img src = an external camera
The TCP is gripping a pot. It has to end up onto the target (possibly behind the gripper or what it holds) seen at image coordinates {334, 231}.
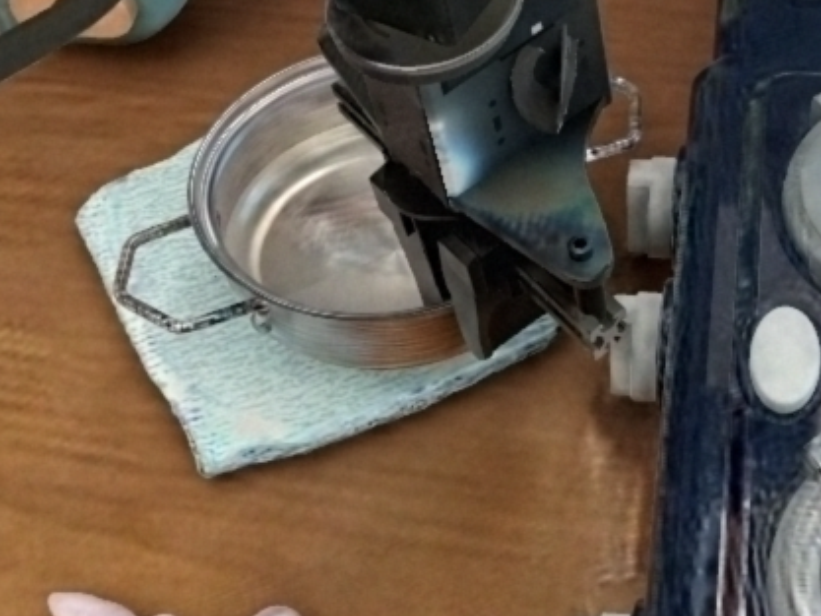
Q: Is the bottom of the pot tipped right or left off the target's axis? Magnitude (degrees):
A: left, 0.4 degrees
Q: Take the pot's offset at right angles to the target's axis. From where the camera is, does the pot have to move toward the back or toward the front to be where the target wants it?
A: back
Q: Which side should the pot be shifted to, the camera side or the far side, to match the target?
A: The far side, 16.4 mm.
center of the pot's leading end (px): (395, 252)
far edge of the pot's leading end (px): (377, 149)
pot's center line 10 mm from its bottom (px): (392, 227)
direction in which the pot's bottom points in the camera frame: [0.03, 0.71, 0.70]
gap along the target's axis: 4.9 mm
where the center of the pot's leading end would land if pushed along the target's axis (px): (397, 264)
